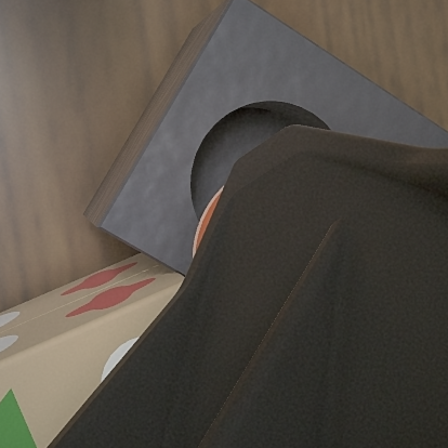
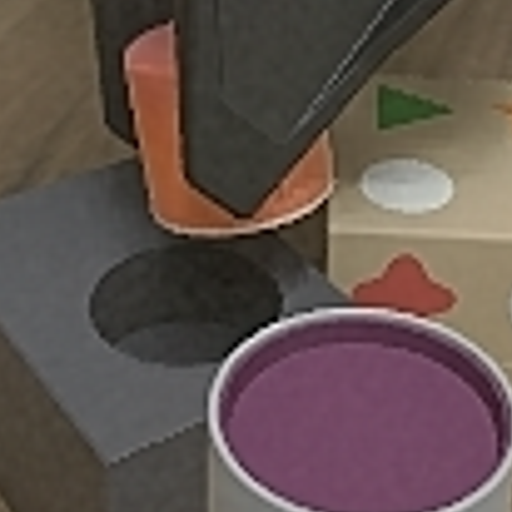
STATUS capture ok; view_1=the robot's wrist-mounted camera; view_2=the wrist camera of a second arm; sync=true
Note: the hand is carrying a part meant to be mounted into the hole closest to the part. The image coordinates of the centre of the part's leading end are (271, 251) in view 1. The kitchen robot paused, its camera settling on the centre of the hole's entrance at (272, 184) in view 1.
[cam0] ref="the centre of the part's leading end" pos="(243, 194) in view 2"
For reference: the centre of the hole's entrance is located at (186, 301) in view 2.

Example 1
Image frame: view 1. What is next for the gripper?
Tilt the part's tail end 2° up in the image and 14° closer to the camera, pivoting on its leading end. Shift the part 10.8 mm up in the image and 2.1 mm farther from the camera. Then slide it straight in.

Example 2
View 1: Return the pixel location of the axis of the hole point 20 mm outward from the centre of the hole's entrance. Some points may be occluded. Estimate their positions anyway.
(309, 186)

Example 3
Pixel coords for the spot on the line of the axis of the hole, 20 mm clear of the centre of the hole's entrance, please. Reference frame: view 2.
(185, 190)

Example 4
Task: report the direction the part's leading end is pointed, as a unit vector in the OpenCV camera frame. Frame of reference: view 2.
[0.14, 0.94, 0.32]

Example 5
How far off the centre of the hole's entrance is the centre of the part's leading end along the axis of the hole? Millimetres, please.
14.4 mm

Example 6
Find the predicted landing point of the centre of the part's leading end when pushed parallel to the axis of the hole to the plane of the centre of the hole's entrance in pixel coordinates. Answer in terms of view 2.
(242, 272)

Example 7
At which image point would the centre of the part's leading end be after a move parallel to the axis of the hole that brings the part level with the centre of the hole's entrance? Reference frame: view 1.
(248, 242)

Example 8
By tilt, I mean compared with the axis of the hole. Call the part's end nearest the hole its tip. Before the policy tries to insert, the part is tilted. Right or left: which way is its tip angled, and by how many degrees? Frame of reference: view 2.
Right, 10 degrees
